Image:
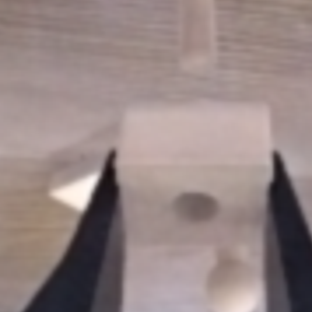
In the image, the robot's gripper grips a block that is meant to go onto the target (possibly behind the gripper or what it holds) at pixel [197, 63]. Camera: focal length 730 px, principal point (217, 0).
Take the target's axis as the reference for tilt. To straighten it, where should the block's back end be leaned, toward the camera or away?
It should be leaned away from the camera.

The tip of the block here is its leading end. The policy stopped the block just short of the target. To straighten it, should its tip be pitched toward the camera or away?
Its tip should be pitched toward the camera.

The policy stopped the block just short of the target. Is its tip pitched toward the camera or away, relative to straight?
Its tip is pitched away from the camera.

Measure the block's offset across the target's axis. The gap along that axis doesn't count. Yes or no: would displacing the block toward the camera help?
Yes

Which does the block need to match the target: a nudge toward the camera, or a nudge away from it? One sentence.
It needs a nudge toward the camera.

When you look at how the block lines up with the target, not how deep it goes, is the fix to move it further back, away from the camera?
No
